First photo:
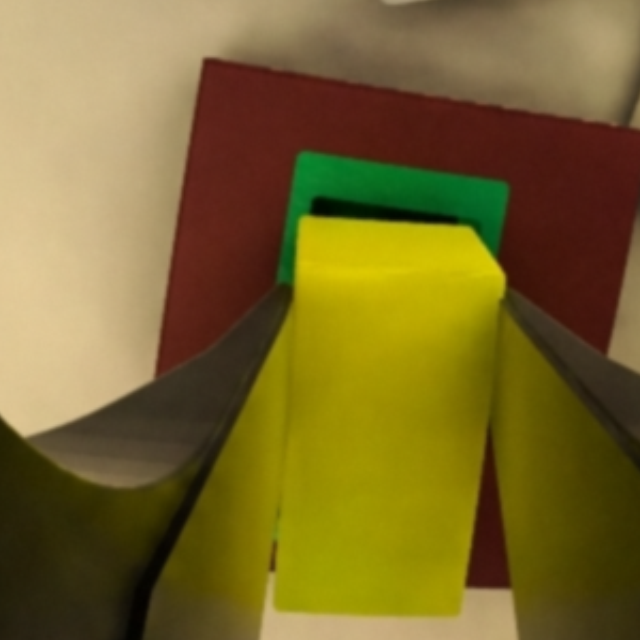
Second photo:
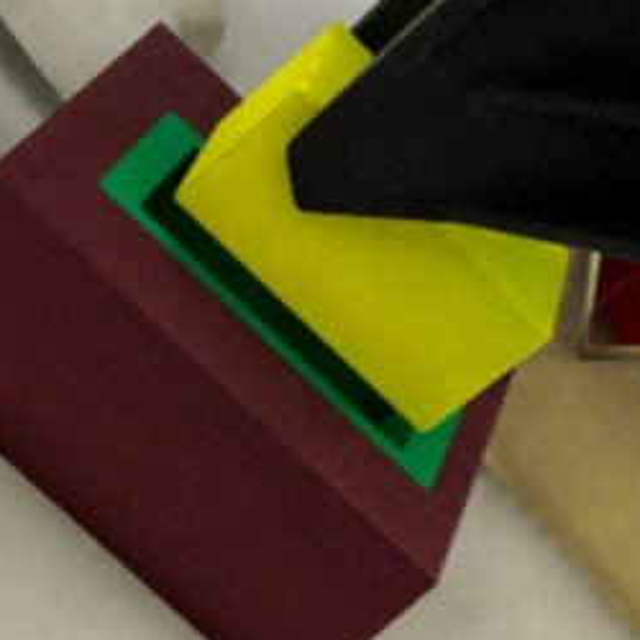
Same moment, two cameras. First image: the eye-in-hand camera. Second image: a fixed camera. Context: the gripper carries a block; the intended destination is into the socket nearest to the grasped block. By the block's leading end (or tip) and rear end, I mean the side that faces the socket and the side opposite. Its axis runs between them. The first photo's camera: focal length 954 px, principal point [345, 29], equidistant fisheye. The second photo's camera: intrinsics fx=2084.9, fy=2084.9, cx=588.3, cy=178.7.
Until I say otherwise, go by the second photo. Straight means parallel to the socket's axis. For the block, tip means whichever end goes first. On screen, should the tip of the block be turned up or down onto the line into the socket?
down
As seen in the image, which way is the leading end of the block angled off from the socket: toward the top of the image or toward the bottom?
top
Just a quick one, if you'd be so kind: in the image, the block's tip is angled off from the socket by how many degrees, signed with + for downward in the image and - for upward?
-3.7°
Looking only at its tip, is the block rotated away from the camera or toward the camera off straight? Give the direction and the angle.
Away from the camera, 2.7°
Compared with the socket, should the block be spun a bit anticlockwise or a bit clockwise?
clockwise
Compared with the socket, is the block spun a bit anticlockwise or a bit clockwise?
anticlockwise
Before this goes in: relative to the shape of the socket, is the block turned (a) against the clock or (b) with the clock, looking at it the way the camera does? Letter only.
a
